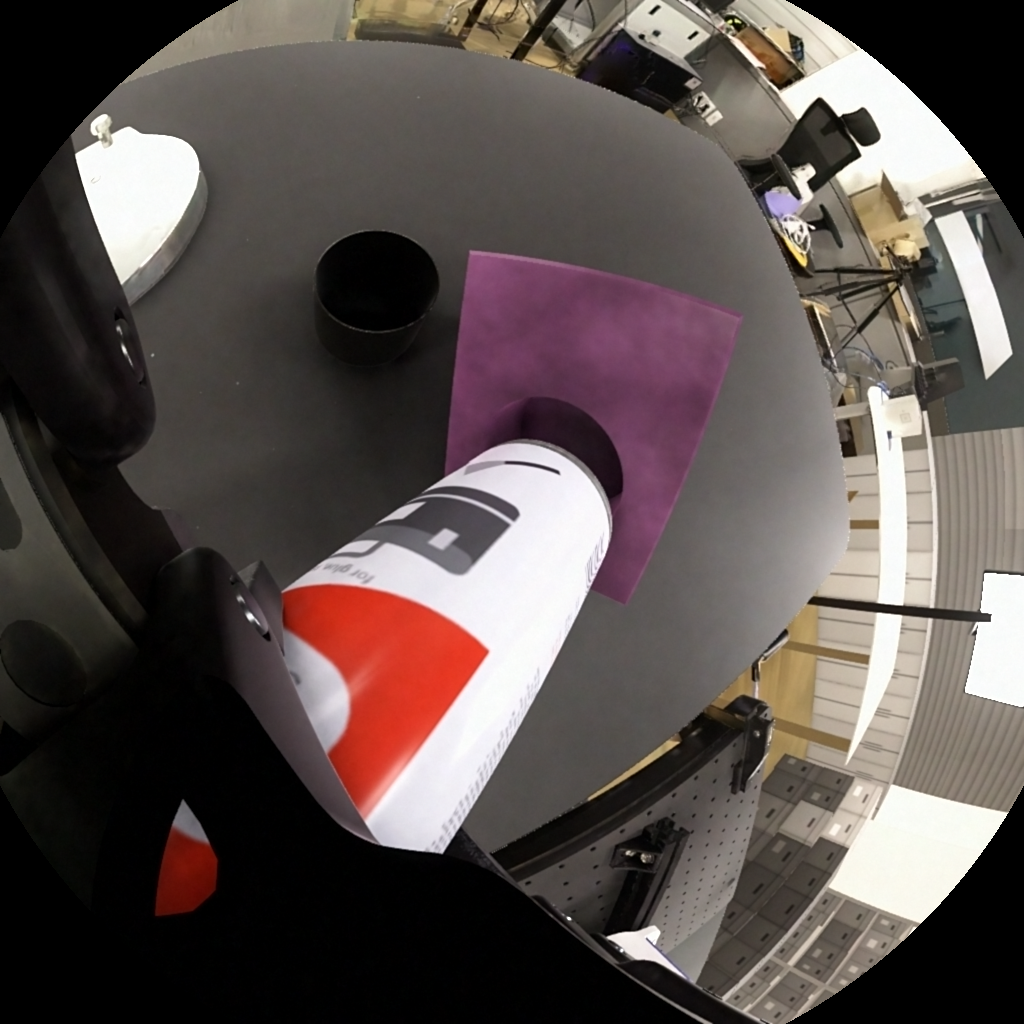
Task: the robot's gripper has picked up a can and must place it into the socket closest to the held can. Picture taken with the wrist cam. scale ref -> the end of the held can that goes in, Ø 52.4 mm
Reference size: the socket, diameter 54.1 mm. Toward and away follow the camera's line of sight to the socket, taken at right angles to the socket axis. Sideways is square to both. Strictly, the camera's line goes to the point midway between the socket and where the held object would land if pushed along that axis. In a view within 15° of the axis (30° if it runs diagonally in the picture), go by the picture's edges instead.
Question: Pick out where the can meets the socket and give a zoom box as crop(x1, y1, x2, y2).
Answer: crop(150, 280, 760, 890)
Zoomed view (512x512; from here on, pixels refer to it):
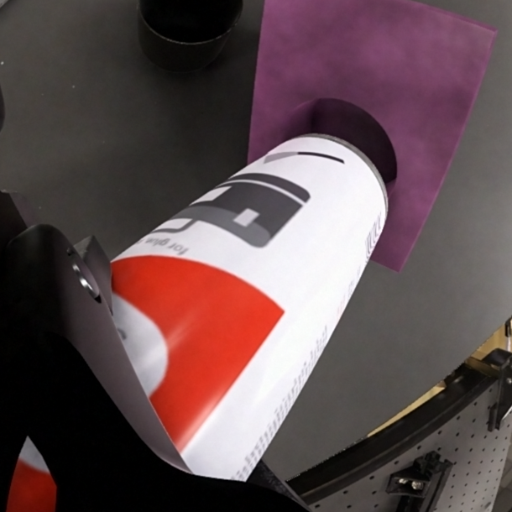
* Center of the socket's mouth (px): [332, 163]
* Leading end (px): [322, 197]
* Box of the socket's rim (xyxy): [276, 98, 397, 220]
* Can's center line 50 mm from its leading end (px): [254, 275]
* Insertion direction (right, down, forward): [0.47, -0.45, 0.76]
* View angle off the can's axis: 35 deg
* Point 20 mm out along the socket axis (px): [310, 184]
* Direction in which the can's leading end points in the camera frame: [0.42, -0.43, 0.80]
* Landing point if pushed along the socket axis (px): [334, 184]
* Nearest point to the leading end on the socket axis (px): [319, 175]
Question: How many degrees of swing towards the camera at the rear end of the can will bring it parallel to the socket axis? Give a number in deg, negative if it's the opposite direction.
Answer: -4
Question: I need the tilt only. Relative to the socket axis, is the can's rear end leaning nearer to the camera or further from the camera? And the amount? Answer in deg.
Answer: Nearer, 4 deg
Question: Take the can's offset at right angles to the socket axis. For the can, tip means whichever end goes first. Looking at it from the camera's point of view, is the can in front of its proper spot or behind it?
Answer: behind
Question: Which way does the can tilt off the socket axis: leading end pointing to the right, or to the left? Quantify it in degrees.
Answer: Left, 1 deg
